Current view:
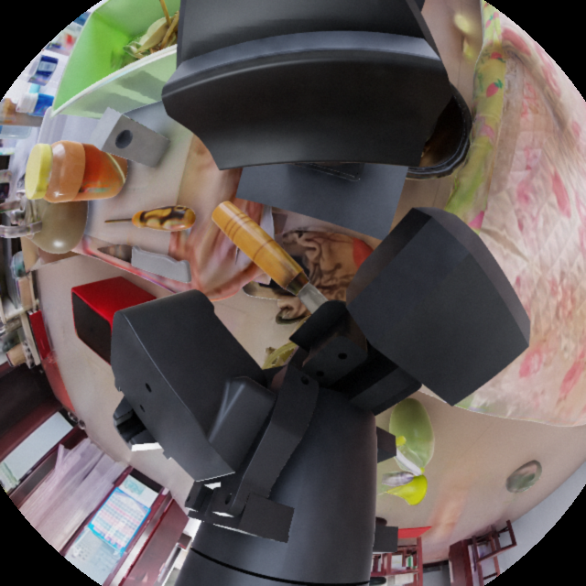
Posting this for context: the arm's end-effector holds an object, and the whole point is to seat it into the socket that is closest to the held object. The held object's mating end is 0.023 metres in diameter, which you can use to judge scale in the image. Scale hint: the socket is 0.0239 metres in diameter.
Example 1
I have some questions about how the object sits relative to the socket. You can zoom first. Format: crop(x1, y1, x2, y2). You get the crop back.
crop(60, 20, 380, 340)
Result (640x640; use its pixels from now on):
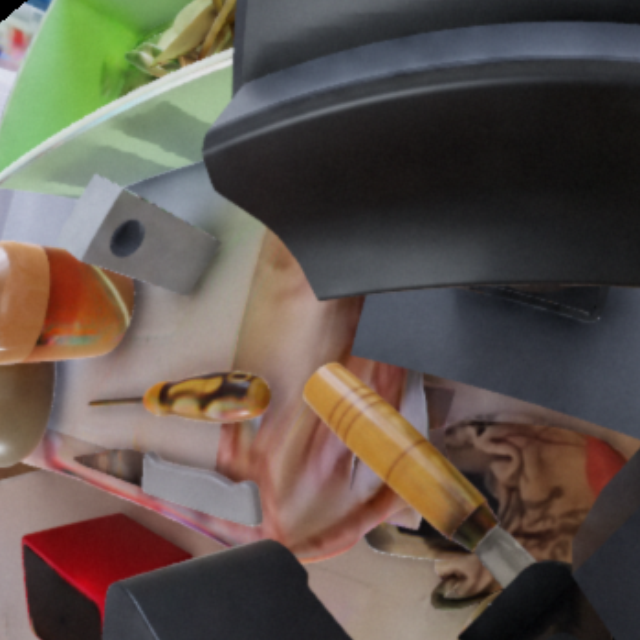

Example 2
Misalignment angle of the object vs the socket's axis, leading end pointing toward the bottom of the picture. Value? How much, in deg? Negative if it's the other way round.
-5.1

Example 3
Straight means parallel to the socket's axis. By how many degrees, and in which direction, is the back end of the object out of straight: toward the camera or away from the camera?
8.5°, toward the camera

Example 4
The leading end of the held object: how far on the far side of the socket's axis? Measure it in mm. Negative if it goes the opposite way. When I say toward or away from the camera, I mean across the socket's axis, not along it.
-3.6

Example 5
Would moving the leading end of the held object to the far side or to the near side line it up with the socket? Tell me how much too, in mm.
3.6 mm to the far side

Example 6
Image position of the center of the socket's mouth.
(127, 238)

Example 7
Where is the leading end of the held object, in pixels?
(323, 383)

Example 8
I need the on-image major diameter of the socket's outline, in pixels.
43

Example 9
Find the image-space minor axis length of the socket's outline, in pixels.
29

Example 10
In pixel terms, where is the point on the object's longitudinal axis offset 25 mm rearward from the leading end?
(361, 419)

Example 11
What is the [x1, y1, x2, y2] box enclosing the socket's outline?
[110, 219, 145, 257]

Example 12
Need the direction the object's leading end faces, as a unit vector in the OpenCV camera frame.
[-0.71, -0.69, 0.11]

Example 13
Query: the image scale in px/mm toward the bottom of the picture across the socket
1.8

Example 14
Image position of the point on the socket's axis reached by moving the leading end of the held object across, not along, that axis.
(328, 381)

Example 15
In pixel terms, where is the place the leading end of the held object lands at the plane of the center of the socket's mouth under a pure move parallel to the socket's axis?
(122, 238)
